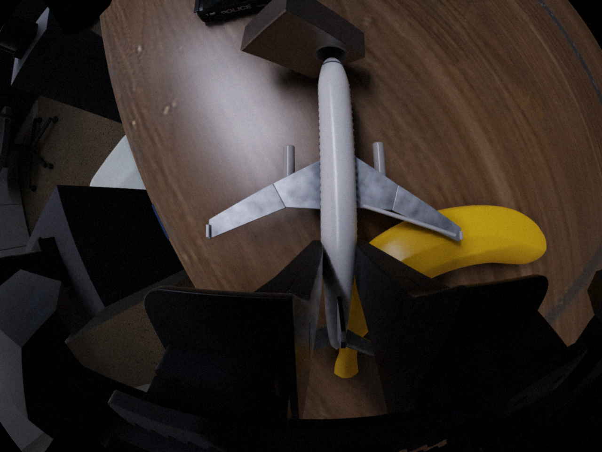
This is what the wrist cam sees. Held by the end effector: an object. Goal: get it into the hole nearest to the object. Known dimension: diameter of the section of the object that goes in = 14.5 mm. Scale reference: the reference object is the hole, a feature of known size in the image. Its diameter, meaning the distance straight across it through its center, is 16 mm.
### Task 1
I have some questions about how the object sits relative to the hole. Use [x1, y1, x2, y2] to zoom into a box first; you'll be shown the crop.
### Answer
[280, 20, 410, 150]
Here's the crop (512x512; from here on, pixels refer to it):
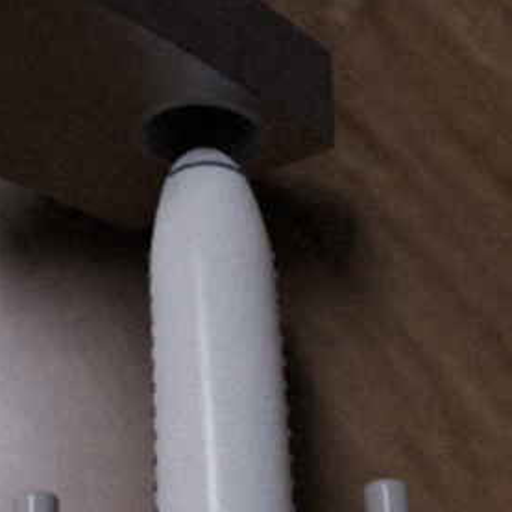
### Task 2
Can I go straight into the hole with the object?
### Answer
No. Tilt the object's rear end 5.1° to the left and 5.8° away from the viewer, pivoting on its leading end. Then guide it straight in.
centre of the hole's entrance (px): (202, 138)
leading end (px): (203, 153)
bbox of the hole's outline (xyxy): [142, 104, 262, 168]
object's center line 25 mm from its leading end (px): (216, 304)
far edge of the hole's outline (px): (201, 168)
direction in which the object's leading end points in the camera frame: [-0.01, -1.00, 0.02]
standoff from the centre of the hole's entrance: 0.3 cm
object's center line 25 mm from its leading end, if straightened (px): (197, 313)
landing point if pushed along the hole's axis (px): (203, 138)
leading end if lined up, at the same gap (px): (201, 153)
